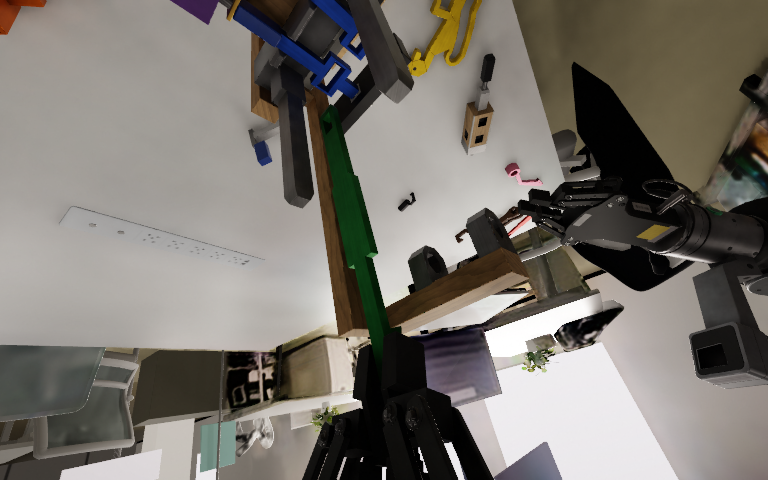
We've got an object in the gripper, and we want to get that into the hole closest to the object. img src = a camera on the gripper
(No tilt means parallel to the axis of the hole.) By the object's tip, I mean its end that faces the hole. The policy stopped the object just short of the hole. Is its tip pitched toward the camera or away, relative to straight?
Its tip is pitched toward the camera.
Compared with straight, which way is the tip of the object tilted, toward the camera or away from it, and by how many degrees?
Toward the camera, 3°
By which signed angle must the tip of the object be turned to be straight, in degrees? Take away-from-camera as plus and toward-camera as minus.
+3°
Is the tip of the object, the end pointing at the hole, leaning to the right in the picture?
No
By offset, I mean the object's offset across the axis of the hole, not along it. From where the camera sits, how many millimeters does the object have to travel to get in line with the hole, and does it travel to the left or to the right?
6.3 mm, to the right
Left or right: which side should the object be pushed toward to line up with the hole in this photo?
right
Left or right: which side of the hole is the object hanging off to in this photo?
left
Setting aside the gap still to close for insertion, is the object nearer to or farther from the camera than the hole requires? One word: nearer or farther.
farther
